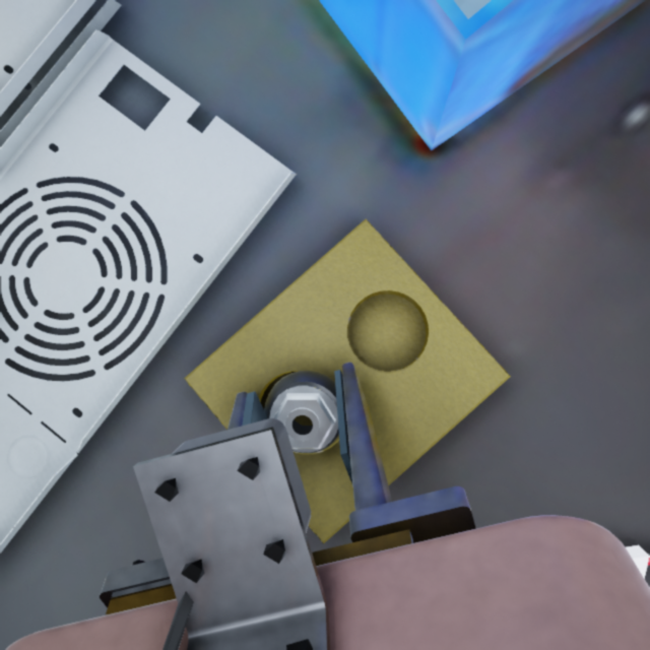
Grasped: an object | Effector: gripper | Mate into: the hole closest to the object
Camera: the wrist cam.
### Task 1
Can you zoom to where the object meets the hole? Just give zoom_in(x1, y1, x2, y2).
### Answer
zoom_in(250, 330, 420, 500)
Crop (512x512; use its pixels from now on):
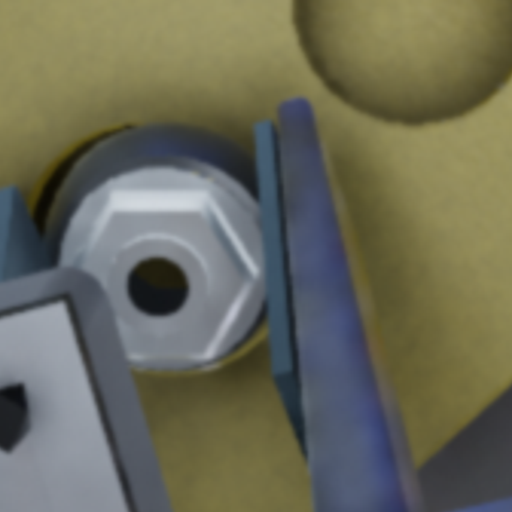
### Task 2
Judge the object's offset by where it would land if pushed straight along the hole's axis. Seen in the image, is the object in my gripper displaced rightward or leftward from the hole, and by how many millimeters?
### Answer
Rightward, 5 mm
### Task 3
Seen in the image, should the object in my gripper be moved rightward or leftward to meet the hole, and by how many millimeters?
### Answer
Leftward, 5 mm
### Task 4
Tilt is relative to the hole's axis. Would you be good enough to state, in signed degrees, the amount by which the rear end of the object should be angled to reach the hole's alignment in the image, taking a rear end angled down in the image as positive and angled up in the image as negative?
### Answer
-16°
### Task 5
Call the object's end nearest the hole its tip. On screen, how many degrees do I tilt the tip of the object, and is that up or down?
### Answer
16°, down
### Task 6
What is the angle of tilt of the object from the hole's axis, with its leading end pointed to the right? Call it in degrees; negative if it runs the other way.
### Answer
+2
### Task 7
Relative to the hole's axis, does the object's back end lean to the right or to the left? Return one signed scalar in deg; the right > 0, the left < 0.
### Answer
-2
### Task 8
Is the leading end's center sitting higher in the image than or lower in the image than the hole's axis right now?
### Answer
higher
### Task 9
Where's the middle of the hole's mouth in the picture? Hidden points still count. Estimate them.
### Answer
(139, 246)
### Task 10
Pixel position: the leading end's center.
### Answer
(172, 243)
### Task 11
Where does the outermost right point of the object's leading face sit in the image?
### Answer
(296, 244)
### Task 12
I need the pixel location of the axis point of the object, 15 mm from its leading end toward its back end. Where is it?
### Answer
(157, 286)
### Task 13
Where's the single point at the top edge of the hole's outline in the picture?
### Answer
(140, 122)
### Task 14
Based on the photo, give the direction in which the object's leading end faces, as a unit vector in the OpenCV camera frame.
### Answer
[0.08, -0.18, 0.98]
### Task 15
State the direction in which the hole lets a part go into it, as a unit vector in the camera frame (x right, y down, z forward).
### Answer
[0.05, 0.09, 0.99]
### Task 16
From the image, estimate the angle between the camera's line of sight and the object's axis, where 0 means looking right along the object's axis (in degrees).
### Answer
20°
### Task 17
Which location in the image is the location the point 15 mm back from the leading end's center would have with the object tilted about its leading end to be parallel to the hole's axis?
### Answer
(161, 250)
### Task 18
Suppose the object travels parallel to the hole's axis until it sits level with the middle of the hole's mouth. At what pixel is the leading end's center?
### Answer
(178, 239)
